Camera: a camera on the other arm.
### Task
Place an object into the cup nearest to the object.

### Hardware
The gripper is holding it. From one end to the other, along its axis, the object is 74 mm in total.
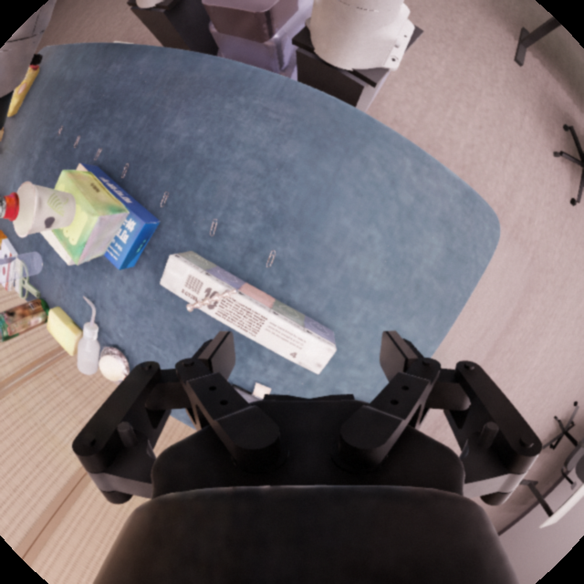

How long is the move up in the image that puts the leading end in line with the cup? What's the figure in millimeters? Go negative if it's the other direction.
-4.1
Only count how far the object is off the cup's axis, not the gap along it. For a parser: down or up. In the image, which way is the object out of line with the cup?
up
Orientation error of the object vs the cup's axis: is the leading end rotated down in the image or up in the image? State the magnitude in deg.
up, 2°
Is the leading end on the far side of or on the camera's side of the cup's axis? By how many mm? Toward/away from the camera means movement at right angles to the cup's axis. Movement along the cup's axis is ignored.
Hard to tell from this view: probably between 4.0 mm to the camera's side and 10.0 mm to the far side. I'd look again from closer, or from another side.
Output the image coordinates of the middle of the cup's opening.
[23, 209]
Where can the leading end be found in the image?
[14, 206]
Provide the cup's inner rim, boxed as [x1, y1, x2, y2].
[13, 183, 35, 235]
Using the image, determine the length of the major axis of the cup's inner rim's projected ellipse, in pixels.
52 px
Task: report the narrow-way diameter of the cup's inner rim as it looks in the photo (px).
21 px
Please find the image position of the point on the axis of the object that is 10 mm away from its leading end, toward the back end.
[8, 206]
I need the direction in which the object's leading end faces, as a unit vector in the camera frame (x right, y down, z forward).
[0.09, -0.26, 0.96]
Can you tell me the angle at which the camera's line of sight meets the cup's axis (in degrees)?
61°
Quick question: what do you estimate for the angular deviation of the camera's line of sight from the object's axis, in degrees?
65°
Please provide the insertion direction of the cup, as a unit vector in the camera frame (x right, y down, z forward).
[0.04, -0.23, 0.97]
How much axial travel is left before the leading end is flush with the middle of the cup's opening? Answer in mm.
13.5 mm
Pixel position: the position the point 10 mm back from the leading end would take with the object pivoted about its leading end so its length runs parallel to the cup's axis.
[8, 206]
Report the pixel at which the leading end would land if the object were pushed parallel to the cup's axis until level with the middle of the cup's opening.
[22, 206]
